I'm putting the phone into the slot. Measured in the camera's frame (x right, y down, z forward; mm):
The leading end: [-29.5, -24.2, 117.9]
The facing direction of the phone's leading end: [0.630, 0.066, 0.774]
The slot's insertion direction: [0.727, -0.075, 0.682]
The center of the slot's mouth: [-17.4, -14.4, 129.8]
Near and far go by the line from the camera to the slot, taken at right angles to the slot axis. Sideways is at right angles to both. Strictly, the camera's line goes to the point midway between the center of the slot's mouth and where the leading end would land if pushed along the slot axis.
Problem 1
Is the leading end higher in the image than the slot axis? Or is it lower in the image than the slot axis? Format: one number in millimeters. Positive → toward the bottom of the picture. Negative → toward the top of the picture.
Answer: -11
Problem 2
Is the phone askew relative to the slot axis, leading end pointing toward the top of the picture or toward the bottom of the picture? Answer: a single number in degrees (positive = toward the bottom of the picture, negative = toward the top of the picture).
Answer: 9
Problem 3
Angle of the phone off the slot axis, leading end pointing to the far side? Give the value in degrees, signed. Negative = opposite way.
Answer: 7
